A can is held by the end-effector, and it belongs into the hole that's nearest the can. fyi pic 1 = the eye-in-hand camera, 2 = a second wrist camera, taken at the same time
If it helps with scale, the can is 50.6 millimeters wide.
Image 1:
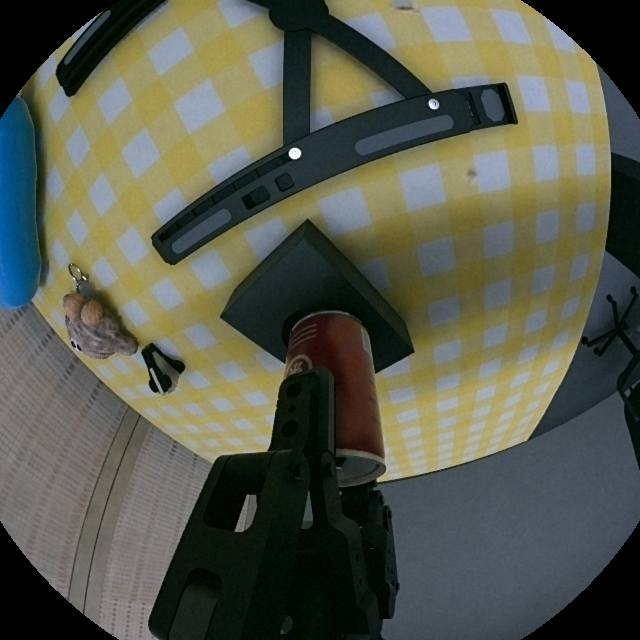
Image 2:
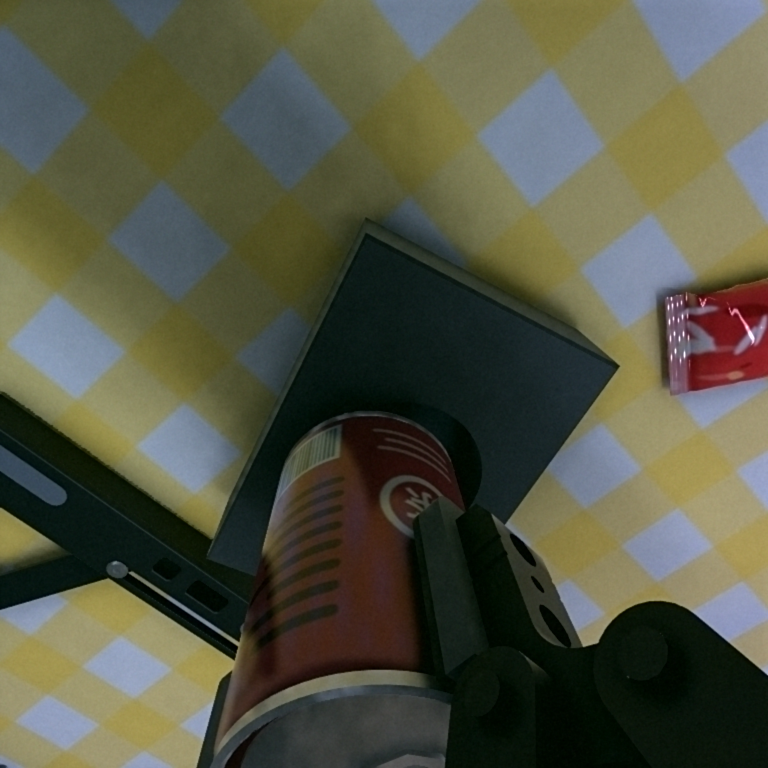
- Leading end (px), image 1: (329, 340)
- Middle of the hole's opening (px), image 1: (317, 336)
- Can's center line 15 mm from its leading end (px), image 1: (329, 357)
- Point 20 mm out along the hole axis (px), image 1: (316, 357)
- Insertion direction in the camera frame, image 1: [0.03, -0.63, 0.78]
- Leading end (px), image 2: (368, 486)
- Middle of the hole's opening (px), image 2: (401, 475)
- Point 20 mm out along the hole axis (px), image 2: (405, 514)
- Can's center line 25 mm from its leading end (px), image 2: (369, 542)
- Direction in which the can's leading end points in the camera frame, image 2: [-0.04, -0.39, 0.92]
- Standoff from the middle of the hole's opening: 12.4 mm
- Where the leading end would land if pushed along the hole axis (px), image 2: (368, 463)
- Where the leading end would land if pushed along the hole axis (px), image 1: (329, 327)
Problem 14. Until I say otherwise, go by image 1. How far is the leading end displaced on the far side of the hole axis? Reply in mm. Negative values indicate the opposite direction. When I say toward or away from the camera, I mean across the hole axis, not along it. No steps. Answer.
-8.4
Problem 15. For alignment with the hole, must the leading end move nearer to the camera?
No
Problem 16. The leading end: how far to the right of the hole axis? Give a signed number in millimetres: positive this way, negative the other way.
7.7
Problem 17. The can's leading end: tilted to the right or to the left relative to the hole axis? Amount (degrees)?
0°
